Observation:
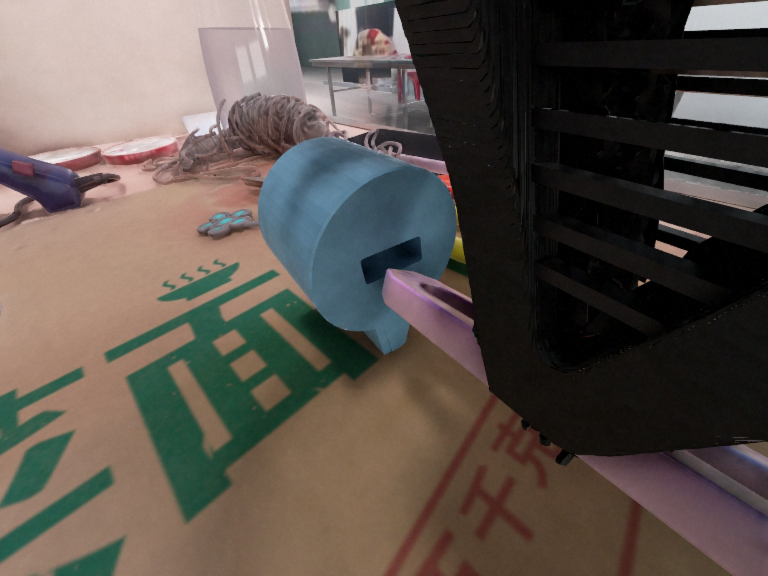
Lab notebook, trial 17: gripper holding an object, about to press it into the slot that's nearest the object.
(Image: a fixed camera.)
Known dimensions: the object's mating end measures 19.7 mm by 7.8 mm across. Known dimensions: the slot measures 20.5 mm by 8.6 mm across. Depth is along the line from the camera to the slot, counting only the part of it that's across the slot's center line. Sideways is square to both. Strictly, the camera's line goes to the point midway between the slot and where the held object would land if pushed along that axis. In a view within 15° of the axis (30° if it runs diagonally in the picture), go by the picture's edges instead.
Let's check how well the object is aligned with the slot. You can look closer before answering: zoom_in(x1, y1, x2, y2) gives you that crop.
zoom_in(330, 210, 500, 380)
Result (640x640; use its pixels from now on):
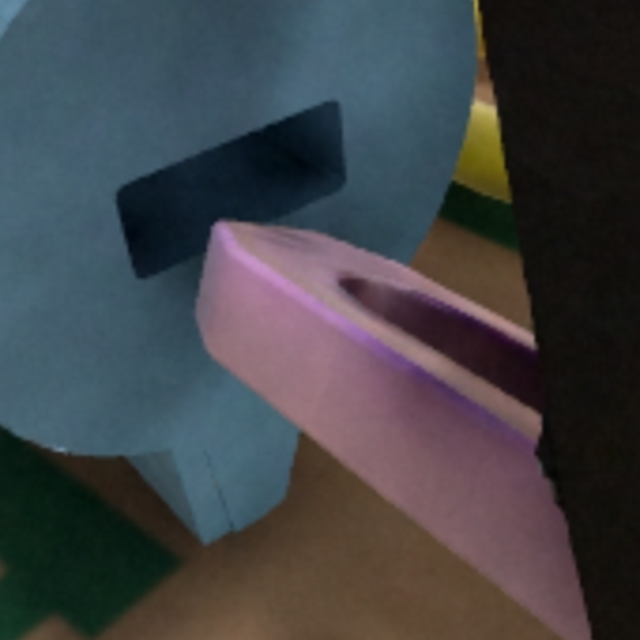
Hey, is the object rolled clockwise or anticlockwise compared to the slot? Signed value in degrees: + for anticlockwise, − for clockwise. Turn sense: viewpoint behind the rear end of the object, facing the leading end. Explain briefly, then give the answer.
Across its leading end, its midline runs from (236, 319) to (269, 222)
Matched to the slot, that would run from (257, 314) to (248, 226)
So it's rolled about 29° clockwise
Answer: -29
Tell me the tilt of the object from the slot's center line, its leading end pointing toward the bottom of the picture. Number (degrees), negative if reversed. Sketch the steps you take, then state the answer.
Leading end at (252, 271)
20 mm back along its center line: (458, 400)
If it were straight, that would be at (449, 431)
The difference has a component of 30.4 px toward the top of the picture
At about 16.54 px/mm, that's 30.4 / 16.54 = 1.8 mm
Its rear end leans asin(1.8 / 20) = 5° that way, so its leading end points toward the bottom of the picture
Answer: 5
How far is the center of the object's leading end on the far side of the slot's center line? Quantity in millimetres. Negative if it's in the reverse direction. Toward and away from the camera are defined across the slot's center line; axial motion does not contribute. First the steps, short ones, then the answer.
Leading end at (252, 271), slot at (239, 188)
Gap along the axis ≈ 3.7 mm
Pushed straight in, it lands at (223, 247)
Its miss has a component of 23.4 px further from the camera
Scale that way ≈ 9.1 px/mm
Offset = 23.4 / 9.1 = 2.6 mm
Answer: 2.6
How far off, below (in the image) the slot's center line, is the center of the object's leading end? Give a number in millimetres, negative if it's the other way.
4.2
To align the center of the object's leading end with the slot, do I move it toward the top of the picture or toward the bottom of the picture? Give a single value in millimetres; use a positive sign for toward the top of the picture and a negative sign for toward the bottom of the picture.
4.2
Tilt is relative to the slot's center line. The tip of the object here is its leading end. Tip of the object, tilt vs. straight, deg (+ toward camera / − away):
-4°
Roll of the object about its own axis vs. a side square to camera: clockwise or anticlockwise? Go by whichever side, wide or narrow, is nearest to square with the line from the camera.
anticlockwise
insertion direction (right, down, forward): [-0.57, -0.50, 0.65]
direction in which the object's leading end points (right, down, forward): [-0.59, -0.40, 0.70]
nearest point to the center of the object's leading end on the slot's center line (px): (270, 211)
